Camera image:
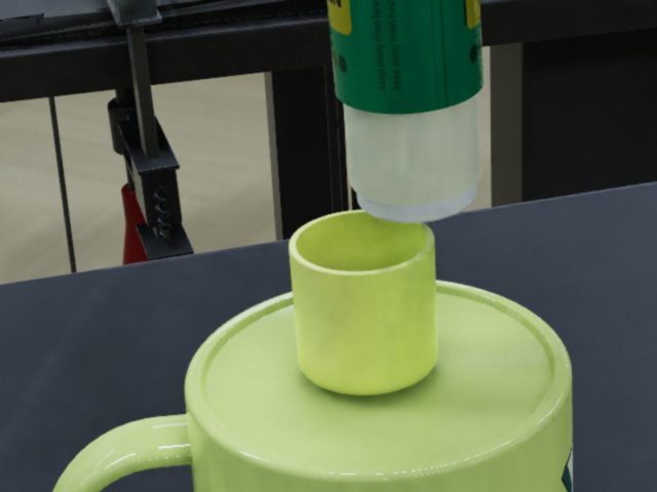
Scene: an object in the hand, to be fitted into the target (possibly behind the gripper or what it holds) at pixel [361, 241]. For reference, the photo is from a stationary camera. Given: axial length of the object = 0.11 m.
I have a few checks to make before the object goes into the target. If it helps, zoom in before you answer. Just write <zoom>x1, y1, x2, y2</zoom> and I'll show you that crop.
<zoom>287, 0, 657, 370</zoom>
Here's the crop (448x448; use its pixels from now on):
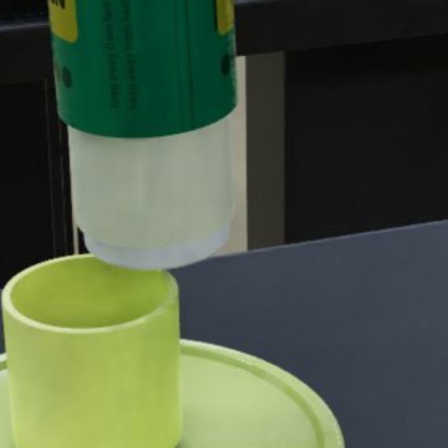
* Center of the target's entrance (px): [89, 291]
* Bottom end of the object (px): [157, 239]
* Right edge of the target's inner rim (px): [170, 287]
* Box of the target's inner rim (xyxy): [11, 256, 168, 329]
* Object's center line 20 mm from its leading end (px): [149, 131]
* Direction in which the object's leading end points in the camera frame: [0.09, 0.89, 0.45]
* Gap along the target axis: 0.009 m
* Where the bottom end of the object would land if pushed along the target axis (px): [159, 288]
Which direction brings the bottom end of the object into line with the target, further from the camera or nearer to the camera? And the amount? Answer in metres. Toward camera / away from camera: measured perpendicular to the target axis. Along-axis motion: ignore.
0.000 m
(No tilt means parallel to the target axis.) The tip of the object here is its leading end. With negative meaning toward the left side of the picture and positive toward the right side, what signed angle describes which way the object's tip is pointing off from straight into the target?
+1.5°
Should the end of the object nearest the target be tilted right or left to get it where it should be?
left
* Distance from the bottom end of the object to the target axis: 0.012 m
